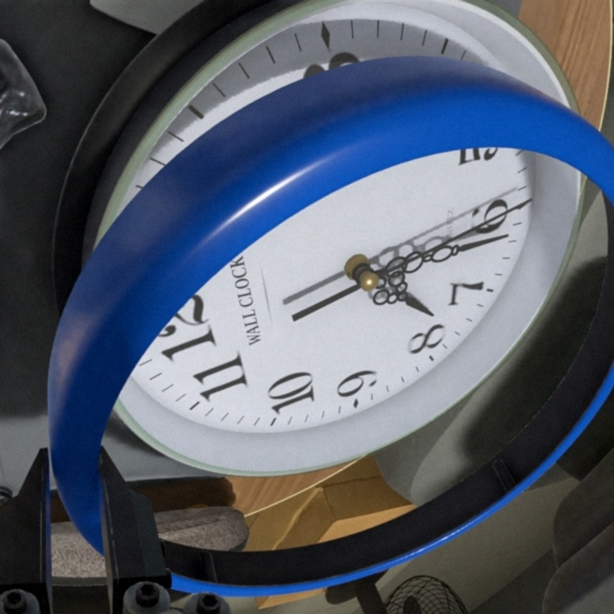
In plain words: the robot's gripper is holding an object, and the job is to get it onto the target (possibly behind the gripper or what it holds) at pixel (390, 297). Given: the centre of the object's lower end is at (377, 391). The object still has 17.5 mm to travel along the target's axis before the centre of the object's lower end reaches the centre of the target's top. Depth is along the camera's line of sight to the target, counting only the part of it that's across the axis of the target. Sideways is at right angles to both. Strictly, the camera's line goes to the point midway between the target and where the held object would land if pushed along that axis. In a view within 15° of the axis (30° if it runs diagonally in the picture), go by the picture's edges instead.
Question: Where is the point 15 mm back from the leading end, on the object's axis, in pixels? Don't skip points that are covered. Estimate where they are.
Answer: (393, 420)
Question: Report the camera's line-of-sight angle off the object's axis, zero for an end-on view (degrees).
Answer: 55
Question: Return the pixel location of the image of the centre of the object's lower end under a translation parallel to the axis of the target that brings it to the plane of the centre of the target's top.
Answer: (357, 360)
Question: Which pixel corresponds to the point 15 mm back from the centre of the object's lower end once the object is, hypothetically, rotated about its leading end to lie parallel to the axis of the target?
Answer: (395, 421)
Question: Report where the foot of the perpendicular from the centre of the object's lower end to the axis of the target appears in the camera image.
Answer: (414, 328)
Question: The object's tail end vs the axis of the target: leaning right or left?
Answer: Left
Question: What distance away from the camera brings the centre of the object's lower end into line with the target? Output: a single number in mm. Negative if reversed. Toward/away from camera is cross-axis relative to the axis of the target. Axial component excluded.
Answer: -19.3
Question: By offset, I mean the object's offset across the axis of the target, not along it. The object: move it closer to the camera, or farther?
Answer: Closer
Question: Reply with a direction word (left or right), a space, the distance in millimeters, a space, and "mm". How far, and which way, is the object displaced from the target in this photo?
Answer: left 25.0 mm
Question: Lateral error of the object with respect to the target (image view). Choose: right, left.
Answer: Left
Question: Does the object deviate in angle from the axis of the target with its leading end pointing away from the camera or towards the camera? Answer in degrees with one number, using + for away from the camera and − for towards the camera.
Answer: 4
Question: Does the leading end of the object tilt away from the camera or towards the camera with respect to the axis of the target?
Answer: Away
